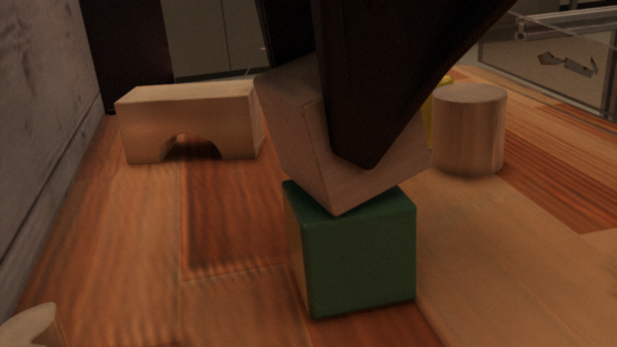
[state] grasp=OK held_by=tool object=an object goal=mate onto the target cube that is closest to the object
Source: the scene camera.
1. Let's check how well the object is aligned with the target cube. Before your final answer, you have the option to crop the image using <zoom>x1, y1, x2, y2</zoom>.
<zoom>180, 80, 420, 320</zoom>
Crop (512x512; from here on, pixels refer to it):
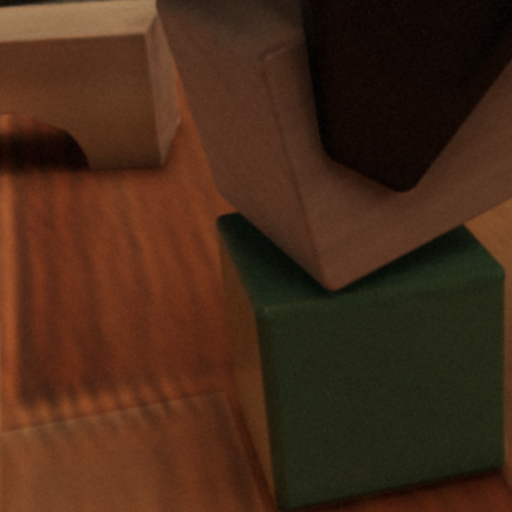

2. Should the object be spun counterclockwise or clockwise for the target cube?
Clockwise

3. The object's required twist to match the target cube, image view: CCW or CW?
CW

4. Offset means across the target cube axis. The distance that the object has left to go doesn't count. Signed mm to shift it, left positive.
3 mm

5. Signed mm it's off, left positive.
-3 mm

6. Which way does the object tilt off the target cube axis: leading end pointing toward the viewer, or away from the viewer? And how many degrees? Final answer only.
7.5° away

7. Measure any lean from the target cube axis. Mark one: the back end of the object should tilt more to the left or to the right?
right

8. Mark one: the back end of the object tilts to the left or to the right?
left

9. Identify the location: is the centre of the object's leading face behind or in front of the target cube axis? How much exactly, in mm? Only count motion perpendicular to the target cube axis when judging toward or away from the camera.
4 mm behind

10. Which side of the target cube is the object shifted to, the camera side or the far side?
The far side, 4 mm.
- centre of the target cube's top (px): [350, 237]
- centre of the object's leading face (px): [371, 193]
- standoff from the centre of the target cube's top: 4 mm
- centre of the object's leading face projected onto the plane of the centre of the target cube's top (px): [372, 221]
